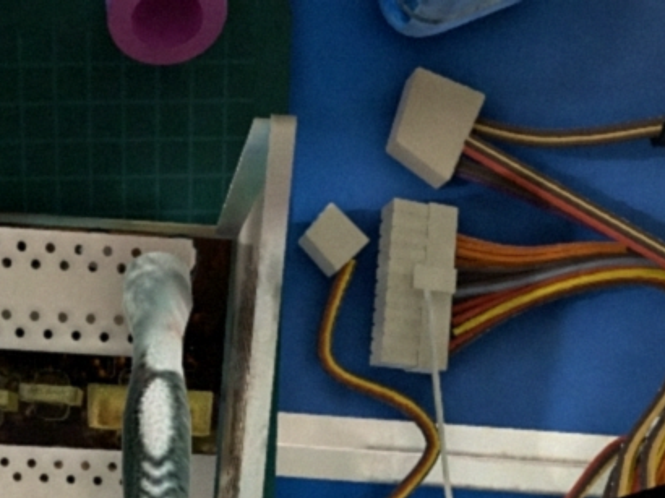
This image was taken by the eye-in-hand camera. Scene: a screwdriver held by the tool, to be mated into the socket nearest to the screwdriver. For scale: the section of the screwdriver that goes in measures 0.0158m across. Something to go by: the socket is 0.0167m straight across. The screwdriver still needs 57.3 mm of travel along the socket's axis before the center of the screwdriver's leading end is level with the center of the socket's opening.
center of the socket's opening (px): (167, 20)
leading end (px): (157, 272)
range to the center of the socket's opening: 21.6 cm
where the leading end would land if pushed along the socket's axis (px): (143, 20)
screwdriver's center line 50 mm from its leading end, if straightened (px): (169, 490)
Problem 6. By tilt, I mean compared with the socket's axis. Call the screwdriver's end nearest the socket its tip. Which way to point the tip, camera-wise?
Toward the camera.
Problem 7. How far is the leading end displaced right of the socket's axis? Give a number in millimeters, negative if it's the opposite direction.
-5
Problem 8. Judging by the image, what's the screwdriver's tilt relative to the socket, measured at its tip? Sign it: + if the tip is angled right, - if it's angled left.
3°
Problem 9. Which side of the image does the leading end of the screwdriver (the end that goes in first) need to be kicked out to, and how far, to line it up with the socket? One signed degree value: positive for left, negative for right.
3°
